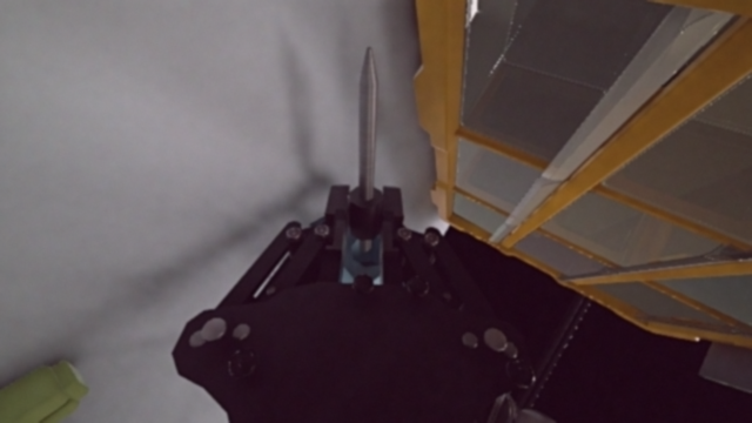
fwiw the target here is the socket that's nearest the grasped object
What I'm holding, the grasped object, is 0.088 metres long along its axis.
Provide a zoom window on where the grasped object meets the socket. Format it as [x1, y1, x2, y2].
[290, 130, 450, 290]
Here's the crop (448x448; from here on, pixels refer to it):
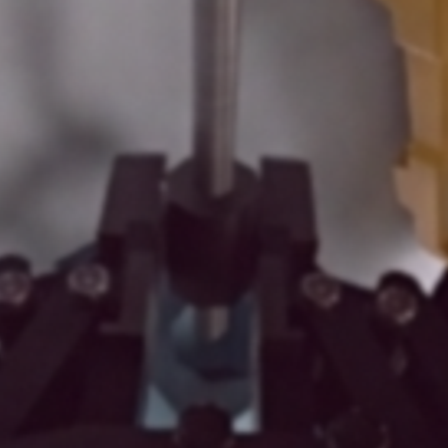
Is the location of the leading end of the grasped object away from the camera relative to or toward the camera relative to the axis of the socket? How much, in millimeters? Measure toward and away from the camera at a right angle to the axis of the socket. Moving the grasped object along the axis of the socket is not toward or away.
0 mm
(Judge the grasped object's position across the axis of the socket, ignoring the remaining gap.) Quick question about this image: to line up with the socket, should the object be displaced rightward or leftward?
It should be displaced rightward.
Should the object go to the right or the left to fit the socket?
It should go to the right.
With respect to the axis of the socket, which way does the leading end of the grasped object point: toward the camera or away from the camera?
toward
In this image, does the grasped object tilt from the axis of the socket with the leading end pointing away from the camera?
no
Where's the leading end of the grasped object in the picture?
[209, 334]
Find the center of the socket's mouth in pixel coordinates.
[222, 336]
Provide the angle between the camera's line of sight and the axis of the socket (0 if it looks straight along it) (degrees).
32°
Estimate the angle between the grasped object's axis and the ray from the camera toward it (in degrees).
39°
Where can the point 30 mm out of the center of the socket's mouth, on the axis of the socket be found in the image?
[225, 229]
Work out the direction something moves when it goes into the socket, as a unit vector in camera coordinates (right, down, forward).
[-0.03, 0.64, 0.77]
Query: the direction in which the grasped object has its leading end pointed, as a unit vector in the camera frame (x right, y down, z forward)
[-0.04, 0.73, 0.68]
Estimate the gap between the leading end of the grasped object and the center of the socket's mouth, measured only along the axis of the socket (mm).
1 mm
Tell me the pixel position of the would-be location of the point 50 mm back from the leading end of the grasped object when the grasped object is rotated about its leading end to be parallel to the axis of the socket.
[210, 125]
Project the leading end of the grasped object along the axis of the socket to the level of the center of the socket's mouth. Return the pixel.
[209, 338]
